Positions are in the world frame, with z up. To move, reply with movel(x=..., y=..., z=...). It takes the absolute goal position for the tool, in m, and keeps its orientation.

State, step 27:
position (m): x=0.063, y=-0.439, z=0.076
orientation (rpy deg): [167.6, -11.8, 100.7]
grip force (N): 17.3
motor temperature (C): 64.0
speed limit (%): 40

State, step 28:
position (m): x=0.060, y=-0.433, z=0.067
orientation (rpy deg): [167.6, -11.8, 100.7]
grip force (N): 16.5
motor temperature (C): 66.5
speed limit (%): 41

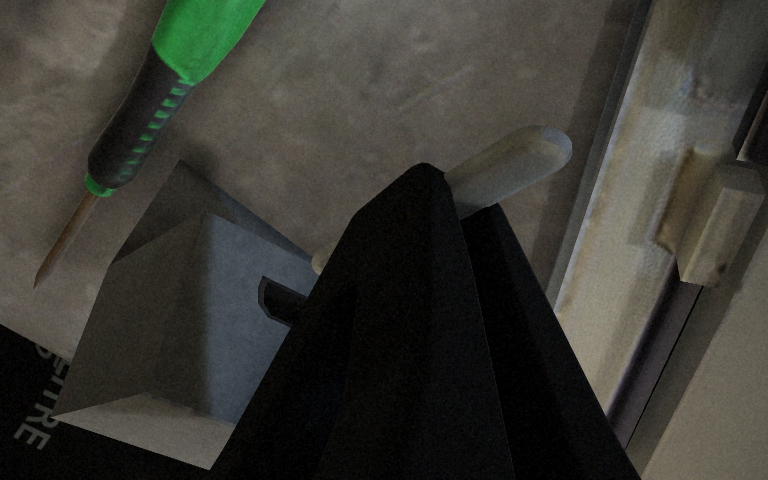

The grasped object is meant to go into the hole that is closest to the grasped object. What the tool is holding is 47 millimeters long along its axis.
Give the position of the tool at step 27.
x=0.063, y=-0.439, z=0.076
